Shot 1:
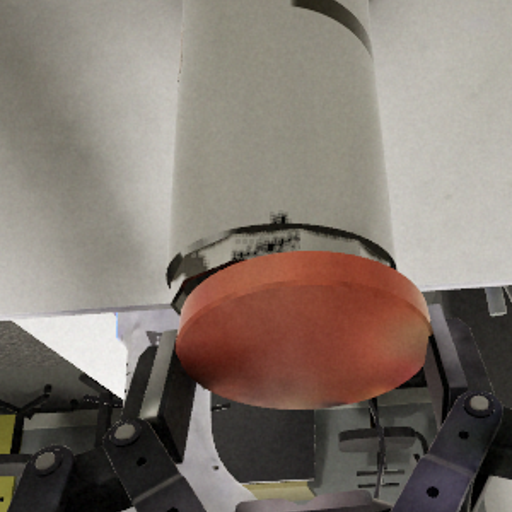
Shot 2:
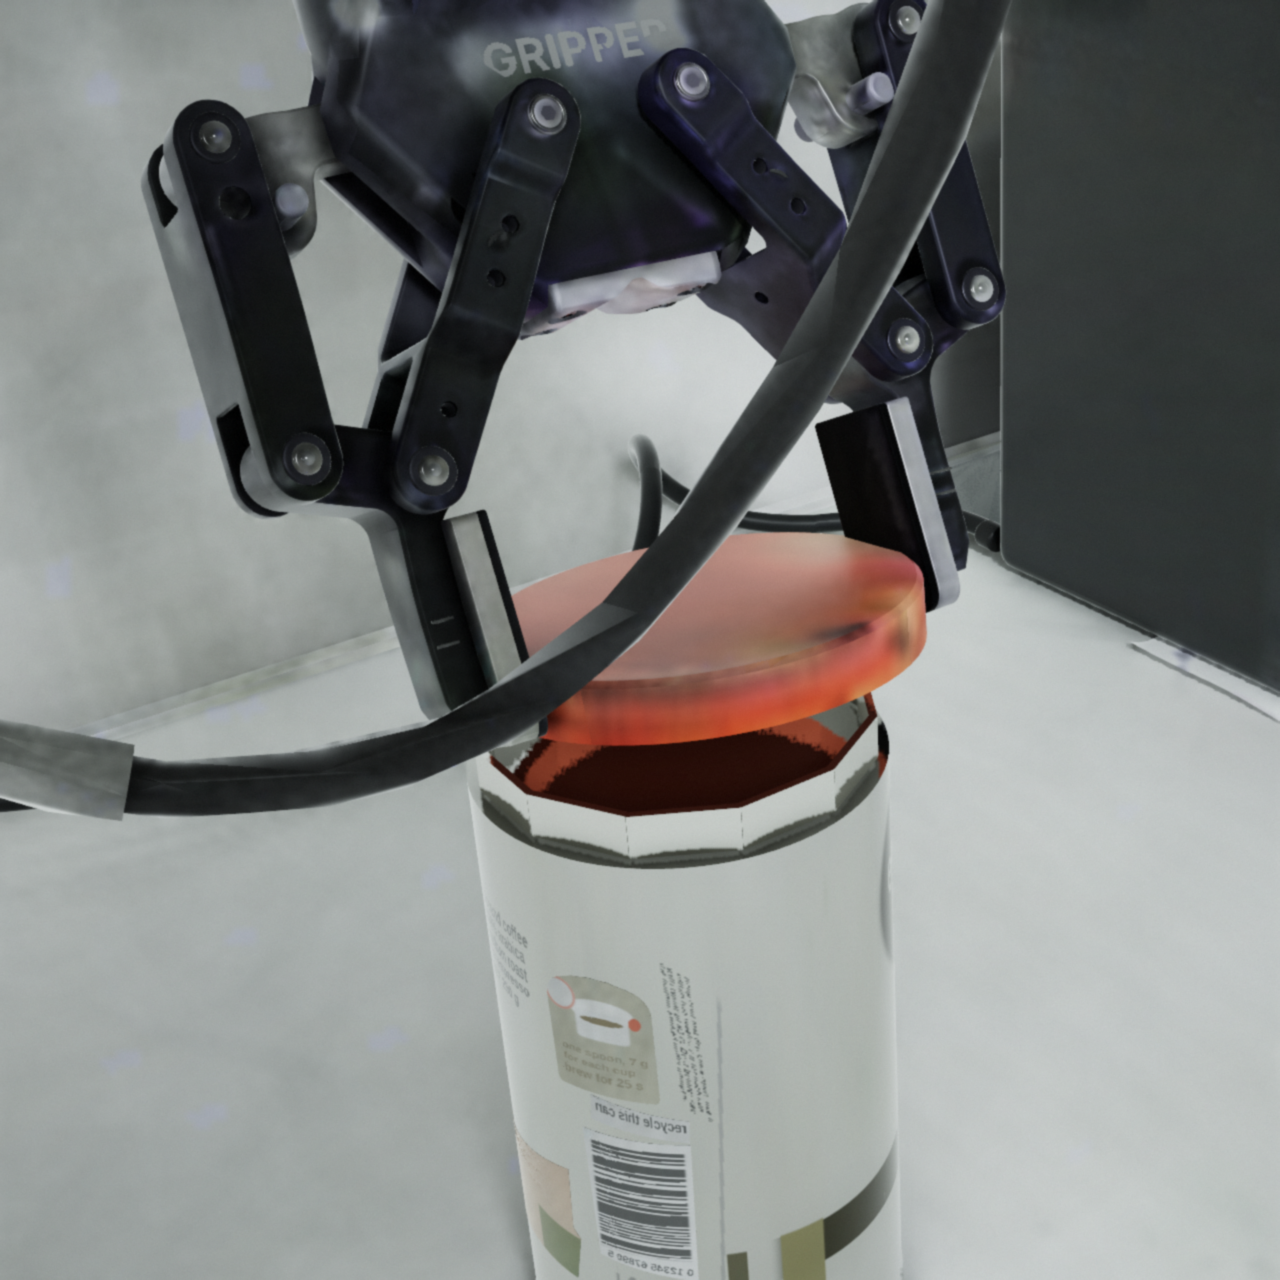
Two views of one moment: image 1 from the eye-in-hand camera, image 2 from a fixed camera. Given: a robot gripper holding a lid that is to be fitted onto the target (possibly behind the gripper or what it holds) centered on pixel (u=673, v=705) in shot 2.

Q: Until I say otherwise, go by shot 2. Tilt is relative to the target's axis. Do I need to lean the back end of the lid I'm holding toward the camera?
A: Yes.
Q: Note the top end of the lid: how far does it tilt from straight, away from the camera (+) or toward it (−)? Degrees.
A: 9°
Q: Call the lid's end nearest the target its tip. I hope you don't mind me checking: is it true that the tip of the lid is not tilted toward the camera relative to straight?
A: No
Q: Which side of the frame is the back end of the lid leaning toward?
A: Left
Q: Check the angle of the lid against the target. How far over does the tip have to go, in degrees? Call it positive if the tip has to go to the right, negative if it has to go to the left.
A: -4°
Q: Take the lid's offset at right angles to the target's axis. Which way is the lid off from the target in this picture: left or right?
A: right
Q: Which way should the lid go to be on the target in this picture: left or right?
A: left
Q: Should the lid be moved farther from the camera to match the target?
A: No
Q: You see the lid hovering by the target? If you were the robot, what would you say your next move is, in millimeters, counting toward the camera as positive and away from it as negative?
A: +2.8 mm
